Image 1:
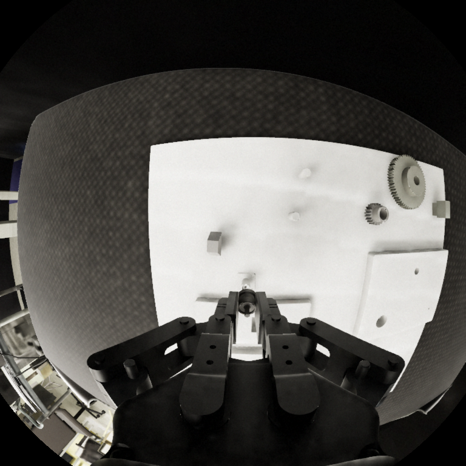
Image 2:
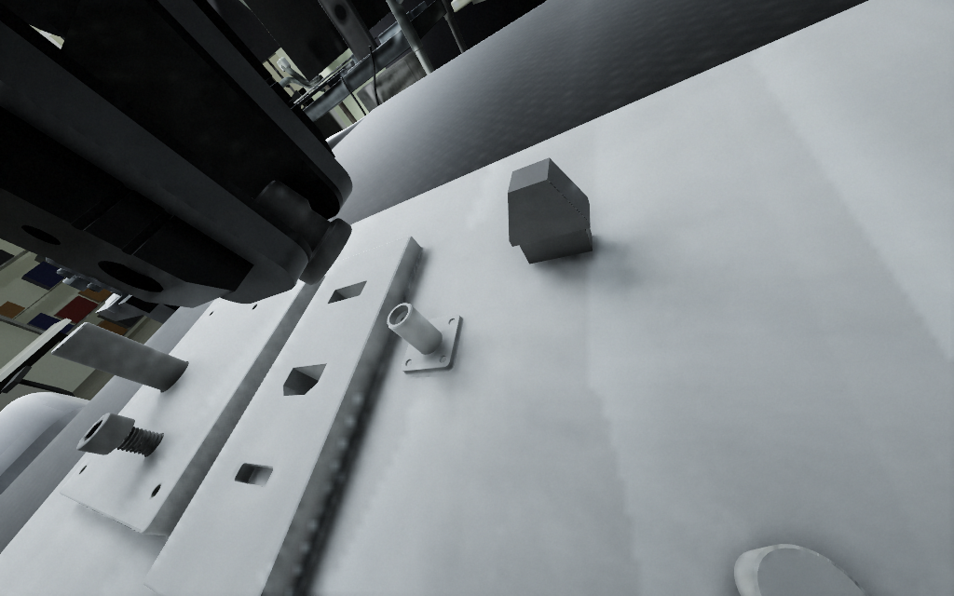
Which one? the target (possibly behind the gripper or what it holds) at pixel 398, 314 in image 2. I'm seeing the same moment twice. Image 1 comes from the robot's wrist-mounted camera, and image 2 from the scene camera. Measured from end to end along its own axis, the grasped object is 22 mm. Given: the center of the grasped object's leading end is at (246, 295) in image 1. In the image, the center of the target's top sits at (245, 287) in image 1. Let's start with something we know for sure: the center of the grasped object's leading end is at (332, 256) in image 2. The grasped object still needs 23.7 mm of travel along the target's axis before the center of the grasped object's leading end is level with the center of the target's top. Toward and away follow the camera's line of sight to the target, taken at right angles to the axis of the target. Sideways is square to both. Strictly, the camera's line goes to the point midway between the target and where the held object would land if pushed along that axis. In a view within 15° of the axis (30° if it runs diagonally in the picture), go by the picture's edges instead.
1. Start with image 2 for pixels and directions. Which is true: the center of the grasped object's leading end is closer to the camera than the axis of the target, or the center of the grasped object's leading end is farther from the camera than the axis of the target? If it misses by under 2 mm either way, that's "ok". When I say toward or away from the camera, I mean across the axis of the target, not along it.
Closer
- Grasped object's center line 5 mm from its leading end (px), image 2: (308, 241)
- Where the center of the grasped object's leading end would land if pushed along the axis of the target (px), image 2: (404, 318)
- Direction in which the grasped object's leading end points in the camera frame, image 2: [0.69, 0.49, 0.53]
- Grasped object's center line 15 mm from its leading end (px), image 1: (247, 308)
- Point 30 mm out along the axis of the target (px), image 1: (244, 302)
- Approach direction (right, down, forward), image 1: [0.09, -0.10, 0.99]
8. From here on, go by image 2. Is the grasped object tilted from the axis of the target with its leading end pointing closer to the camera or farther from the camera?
Closer
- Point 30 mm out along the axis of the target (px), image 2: (302, 232)
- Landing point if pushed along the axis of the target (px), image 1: (247, 285)
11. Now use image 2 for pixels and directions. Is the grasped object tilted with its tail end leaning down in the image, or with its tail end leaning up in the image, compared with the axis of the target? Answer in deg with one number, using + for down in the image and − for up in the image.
11
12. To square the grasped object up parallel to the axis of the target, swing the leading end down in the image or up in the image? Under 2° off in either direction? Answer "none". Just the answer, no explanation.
Down
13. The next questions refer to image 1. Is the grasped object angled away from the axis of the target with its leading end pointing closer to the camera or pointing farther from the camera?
Closer
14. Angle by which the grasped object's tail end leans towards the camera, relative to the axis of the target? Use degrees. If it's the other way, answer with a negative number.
-16
